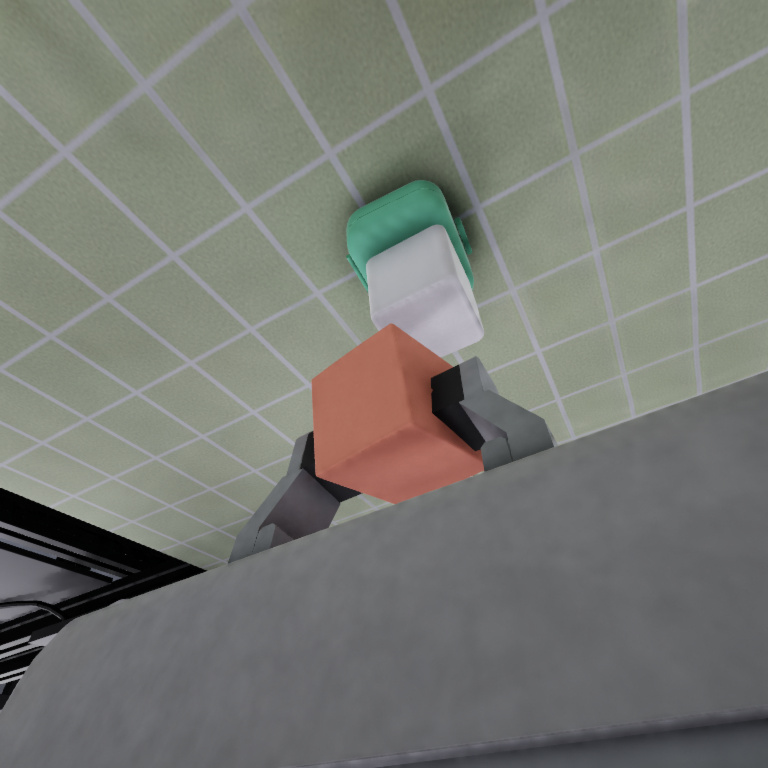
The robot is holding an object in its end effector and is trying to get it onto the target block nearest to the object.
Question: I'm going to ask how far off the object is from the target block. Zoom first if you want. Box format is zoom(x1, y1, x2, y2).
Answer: zoom(210, 220, 540, 550)
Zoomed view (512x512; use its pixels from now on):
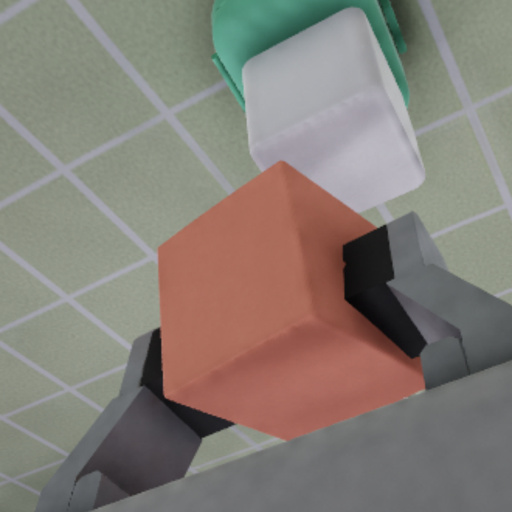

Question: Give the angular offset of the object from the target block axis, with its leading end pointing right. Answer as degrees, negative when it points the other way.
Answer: 0

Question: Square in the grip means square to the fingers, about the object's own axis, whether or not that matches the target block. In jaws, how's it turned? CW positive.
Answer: -12°

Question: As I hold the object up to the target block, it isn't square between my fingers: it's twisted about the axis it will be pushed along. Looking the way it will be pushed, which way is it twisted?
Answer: Counterclockwise

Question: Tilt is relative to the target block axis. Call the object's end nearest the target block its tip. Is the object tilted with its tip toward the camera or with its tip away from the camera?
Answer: It's tilted 5° with its tip toward the camera.

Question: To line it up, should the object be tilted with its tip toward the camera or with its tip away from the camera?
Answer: Tilt it 5° with its tip away from the camera.

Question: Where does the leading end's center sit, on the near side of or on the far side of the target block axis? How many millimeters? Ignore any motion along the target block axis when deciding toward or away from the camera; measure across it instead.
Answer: Near side, 3 mm

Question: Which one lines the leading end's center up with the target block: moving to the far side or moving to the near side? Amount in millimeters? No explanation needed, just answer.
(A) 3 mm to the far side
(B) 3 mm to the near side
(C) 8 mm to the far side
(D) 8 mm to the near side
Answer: A

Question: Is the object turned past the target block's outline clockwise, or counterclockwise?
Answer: counterclockwise

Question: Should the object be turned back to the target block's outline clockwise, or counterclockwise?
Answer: clockwise

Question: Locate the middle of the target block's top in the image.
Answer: (339, 168)

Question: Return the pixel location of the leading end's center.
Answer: (277, 242)

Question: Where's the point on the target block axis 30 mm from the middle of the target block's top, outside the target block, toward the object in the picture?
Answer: (361, 265)

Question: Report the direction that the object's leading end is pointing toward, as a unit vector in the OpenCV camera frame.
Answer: [-0.10, -0.78, 0.62]

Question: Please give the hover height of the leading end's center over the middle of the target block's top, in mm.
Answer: 23 mm

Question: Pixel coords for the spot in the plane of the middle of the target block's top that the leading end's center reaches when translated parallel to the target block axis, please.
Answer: (268, 172)

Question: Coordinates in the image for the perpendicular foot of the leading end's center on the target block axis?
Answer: (355, 238)

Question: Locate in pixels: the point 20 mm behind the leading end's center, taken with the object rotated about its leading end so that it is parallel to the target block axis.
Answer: (286, 320)
